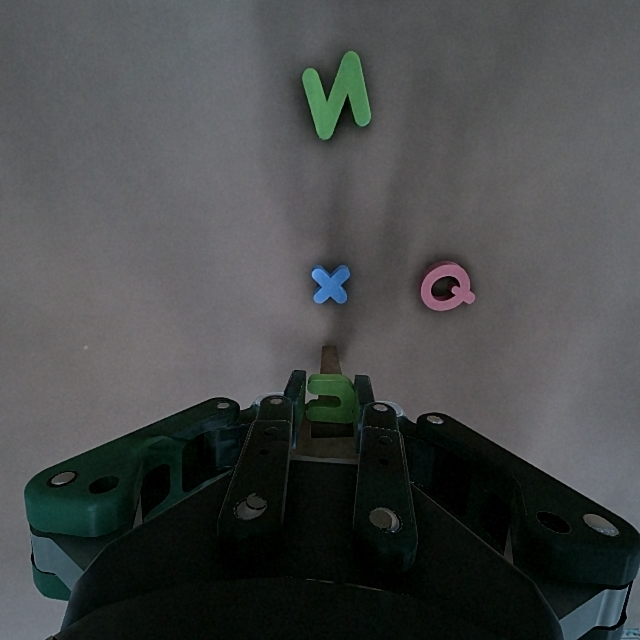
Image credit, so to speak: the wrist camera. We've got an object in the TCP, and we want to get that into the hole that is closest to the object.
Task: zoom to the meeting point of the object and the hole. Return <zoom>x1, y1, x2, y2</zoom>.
<zoom>270, 350, 390, 470</zoom>
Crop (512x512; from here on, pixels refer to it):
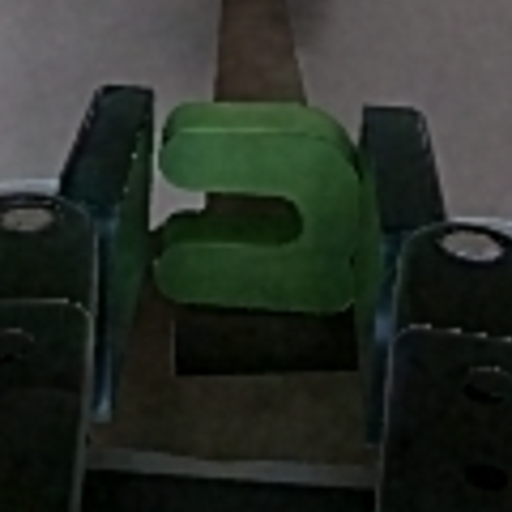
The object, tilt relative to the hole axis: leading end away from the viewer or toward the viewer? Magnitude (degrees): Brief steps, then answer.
If it were straight, the object would be seen about 45° from end-on
It's seen about 59° from end-on
Its rear end leans 59 - 45 = 14° away from the viewer, so its leading end points toward the viewer
So: Toward, 14°
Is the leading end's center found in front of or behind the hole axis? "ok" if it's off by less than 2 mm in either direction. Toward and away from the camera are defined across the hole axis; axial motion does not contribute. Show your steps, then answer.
Leading end at (260, 294), hole at (276, 343)
Gap along the axis ≈ 4.8 mm
Pushed straight in, it lands at (260, 323)
Its miss has a component of 20.2 px away from the viewer
Scale that way ≈ 6.23 px/mm
Offset = 20.2 / 6.23 = 3.2 mm
So: Behind
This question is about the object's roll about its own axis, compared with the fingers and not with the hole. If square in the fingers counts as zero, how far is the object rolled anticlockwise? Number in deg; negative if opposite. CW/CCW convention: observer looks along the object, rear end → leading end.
1
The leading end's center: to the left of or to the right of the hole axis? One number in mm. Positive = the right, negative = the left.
-1.8
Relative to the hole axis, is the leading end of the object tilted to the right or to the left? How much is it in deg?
Left, 1°
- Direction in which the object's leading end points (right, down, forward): [0.00, 0.97, 0.23]
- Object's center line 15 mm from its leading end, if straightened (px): (258, 198)
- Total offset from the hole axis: 3.7 mm
